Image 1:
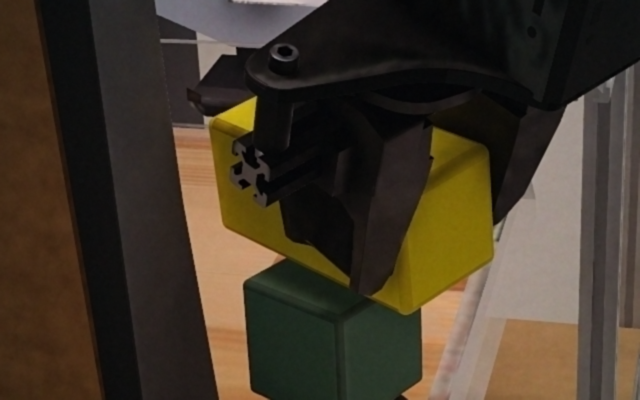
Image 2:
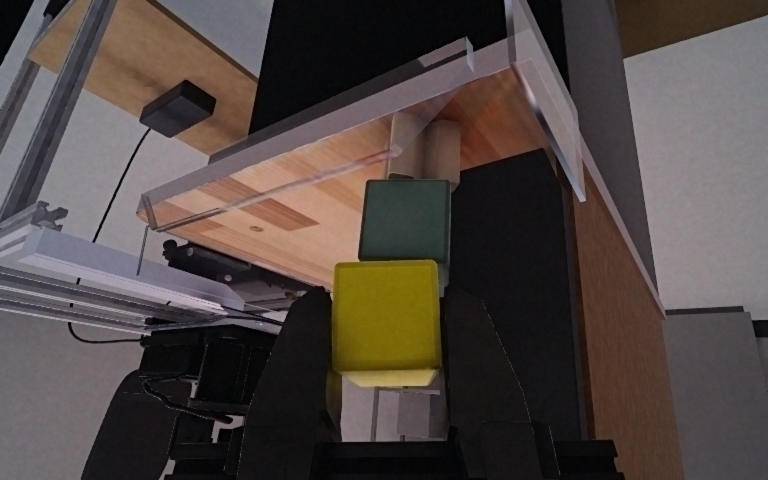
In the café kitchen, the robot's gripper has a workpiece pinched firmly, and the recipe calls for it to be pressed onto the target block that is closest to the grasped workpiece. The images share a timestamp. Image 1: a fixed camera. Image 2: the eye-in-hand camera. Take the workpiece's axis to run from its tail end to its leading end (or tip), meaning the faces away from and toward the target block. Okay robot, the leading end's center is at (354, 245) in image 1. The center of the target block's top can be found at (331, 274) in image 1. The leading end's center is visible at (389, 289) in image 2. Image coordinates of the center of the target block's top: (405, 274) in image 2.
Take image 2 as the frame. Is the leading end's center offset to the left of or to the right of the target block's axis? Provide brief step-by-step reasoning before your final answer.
Leading end at (389, 289), target block at (405, 274)
Gap along the axis ≈ 6.1 mm
Pushed straight on, it lands at (390, 271)
Its miss has a component of 15.4 px to the left
Scale that way ≈ 2.91 px/mm
Offset = 15.4 / 2.91 = 5.3 mm
=> left
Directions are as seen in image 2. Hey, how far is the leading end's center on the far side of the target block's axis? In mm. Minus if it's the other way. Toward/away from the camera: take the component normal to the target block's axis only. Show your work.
Image 2: leading end at (389, 289), target block at (405, 274)
Image 1: leading end at (354, 245), target block at (331, 274)
Let g be the gap along the axis, d the offset away from image 2's camera, and s the offset to the right in image 2
s ≈ -5.3 mm
In image 2 it looks 5.2 mm out along the axis: 0.96 g + 0.28 d + 0.01 s = 5.2
In image 1 it looks 5.4 mm across the axis (right is positive): -0.64 d - 0.77 s = 5.4
Solving: g = 6.1 mm, d = -2.1 mm
=> -2.1
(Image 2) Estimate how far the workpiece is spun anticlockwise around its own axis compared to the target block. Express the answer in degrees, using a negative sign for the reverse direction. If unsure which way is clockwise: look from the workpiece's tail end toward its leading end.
-5
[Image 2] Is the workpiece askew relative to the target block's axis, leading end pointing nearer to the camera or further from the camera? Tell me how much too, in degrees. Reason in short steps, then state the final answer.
If it were straight, the workpiece would be seen about 76° from end-on
It's seen about 74° from end-on
Its tail end leans 76 - 74 = 2° nearer to the camera, so its leading end points further from the camera
=> 2° further
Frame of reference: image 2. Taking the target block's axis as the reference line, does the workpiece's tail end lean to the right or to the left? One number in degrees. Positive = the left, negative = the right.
-5
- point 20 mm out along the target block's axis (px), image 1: (327, 193)
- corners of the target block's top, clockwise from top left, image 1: (239, 280), (325, 232), (423, 267), (338, 319)
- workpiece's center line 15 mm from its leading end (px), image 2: (390, 334)
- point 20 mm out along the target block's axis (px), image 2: (402, 333)
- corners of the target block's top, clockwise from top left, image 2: (355, 259), (448, 262), (448, 287), (371, 284)
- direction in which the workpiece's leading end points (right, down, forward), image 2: [-0.01, -0.92, 0.38]
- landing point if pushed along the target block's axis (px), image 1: (355, 269)
